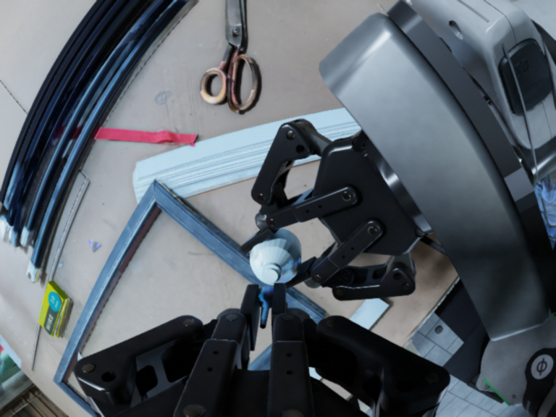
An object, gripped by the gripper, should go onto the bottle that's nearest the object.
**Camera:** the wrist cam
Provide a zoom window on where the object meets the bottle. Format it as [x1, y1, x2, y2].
[200, 240, 300, 340]
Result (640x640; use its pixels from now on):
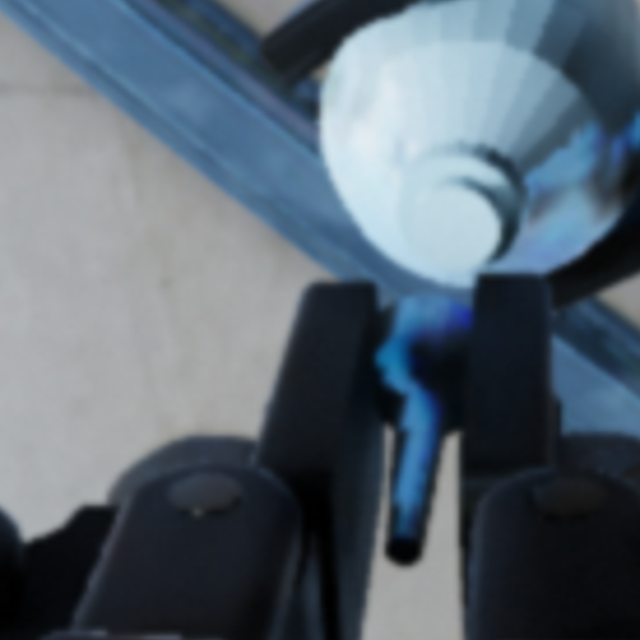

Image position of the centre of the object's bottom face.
[428, 356]

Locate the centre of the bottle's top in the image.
[455, 229]

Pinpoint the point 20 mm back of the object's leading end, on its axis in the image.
[410, 469]

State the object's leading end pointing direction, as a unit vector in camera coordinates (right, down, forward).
[0.04, -0.19, 0.98]

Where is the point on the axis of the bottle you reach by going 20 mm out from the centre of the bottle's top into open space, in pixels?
[438, 304]

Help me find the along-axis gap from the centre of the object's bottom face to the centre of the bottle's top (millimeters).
16.5

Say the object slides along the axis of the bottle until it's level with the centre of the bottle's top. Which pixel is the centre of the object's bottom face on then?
[443, 291]

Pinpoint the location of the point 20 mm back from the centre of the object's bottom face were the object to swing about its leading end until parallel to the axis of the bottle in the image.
[407, 453]

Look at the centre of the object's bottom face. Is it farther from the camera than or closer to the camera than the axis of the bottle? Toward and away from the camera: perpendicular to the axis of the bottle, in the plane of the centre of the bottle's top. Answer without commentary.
Farther

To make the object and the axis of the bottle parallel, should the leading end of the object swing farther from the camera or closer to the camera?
Farther

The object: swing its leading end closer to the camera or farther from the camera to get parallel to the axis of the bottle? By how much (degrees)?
4° farther

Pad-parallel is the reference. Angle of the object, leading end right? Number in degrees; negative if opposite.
1

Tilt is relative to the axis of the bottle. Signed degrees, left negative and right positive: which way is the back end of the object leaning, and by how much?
+2°

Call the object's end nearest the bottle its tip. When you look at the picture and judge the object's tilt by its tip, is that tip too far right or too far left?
The tip is too far left.
